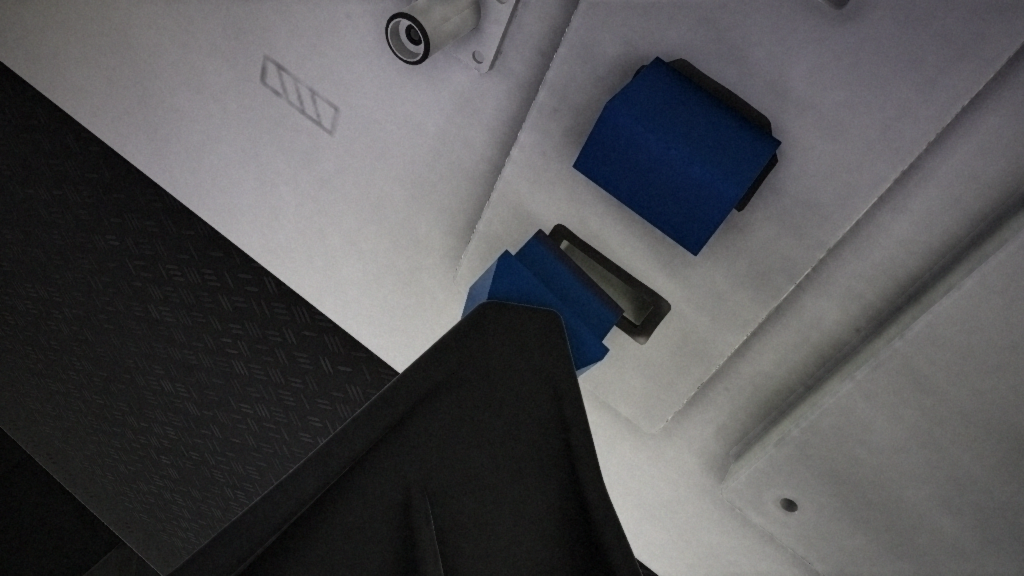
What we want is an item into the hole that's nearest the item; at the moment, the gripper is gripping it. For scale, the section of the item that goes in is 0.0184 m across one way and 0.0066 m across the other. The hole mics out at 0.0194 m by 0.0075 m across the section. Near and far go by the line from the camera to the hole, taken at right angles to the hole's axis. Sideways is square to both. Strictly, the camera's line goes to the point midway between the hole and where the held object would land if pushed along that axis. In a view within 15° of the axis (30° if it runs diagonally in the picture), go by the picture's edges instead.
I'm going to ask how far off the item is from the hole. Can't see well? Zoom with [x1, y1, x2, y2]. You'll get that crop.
[440, 120, 770, 450]
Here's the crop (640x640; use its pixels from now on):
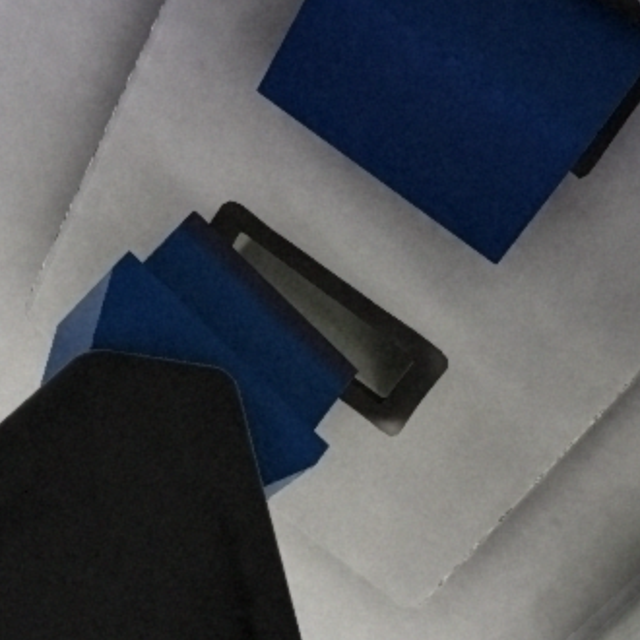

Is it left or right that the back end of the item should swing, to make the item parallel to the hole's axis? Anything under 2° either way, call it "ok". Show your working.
Leading end at (255, 309)
10 mm back along its center line: (195, 379)
If it were straight, that would be at (194, 379)
The difference has a component of 0.8 px right
At about 12.98 px/mm, that's 0.8 / 12.98 = 0.1 mm
Its back end leans asin(0.1 / 10) = 1° that way, so its leading end points left
Answer: ok

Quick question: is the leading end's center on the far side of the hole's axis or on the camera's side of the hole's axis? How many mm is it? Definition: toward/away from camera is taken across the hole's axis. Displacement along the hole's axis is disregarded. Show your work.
Leading end at (255, 309), hole at (310, 318)
Gap along the axis ≈ 13.3 mm
Pushed straight in, it lands at (328, 225)
Its miss has a component of 82.7 px towards the camera
Scale that way ≈ 8.24 px/mm
Offset = 82.7 / 8.24 = 10.0 mm
Answer: Camera's side, 10.0 mm

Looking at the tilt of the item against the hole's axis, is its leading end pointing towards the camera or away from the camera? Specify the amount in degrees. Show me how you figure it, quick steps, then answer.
If it were straight, the item would be seen about 46° from end-on
It's seen about 45° from end-on
Its back end leans 46 - 45 = 1° towards the camera, so its leading end points away from the camera
Answer: Away, 1°

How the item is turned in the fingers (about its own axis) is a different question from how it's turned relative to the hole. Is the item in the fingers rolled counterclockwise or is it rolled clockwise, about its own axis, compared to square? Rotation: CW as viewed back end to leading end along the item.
Clockwise

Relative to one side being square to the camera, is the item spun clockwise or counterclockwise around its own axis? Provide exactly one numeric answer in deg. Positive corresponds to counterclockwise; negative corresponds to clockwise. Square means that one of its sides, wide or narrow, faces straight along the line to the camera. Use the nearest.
-5

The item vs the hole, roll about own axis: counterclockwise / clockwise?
Clockwise

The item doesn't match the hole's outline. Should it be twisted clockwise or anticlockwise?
anticlockwise

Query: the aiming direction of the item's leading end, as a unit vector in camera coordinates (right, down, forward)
[0.51, -0.55, 0.67]

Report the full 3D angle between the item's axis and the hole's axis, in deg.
1°
